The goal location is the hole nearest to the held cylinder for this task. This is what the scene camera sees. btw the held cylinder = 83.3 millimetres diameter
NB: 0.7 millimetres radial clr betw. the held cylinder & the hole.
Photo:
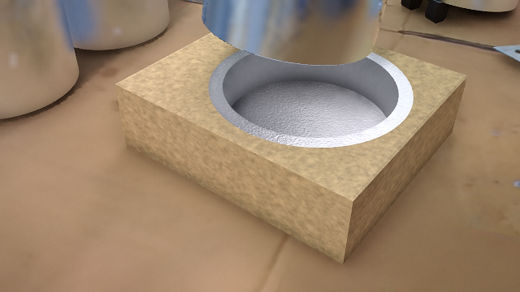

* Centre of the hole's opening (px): [309, 84]
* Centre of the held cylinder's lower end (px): [288, 27]
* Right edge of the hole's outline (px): [398, 89]
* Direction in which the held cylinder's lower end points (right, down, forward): [-0.16, 0.83, 0.54]
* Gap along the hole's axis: 22.9 mm
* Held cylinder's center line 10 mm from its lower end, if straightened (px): [289, 8]
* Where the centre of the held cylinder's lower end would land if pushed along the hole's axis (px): [286, 69]
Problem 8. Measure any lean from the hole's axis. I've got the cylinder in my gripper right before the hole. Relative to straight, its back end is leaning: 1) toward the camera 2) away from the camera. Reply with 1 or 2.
2
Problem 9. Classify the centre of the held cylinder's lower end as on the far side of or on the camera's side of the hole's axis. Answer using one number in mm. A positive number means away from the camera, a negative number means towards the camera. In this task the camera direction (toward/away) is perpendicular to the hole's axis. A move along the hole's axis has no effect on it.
13.8
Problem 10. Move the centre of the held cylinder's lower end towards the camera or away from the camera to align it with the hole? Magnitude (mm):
Towards, 13.8 mm
